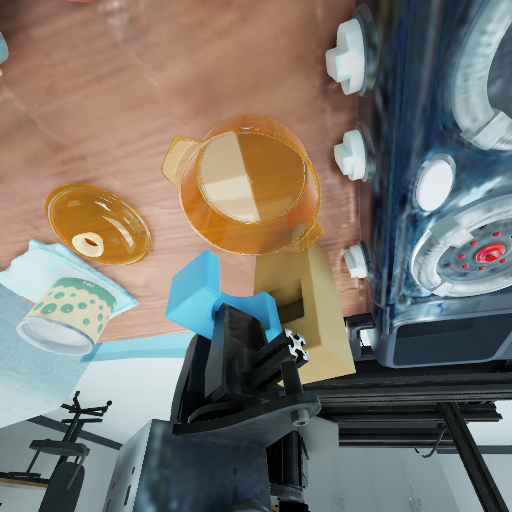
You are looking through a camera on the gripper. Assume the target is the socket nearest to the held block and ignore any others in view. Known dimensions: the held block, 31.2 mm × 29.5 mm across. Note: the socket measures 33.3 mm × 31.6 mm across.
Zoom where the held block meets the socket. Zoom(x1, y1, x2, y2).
zoom(180, 250, 360, 430)
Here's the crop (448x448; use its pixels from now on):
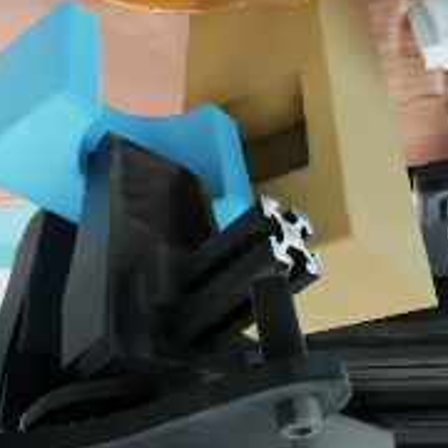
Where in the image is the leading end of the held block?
(203, 192)
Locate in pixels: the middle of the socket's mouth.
(253, 135)
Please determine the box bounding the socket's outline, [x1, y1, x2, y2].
[204, 68, 310, 204]
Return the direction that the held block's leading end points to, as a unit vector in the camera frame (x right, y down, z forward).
[0.64, 0.54, 0.55]
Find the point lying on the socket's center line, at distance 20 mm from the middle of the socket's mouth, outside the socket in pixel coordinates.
(208, 97)
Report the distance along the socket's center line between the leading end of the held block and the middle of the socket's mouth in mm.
2.3 mm
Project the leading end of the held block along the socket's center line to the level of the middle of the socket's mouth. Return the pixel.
(208, 195)
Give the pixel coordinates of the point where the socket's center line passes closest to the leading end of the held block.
(248, 131)
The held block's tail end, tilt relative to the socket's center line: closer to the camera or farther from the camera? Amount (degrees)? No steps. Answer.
closer, 3°
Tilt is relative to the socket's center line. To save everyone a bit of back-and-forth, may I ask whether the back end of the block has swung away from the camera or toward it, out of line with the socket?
Toward
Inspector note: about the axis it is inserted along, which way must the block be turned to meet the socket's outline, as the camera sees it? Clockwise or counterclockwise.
clockwise
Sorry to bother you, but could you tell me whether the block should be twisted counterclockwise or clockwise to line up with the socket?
Clockwise
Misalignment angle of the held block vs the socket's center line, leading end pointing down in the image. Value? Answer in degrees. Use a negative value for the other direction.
-3
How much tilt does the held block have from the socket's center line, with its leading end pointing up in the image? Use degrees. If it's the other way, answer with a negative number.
+3
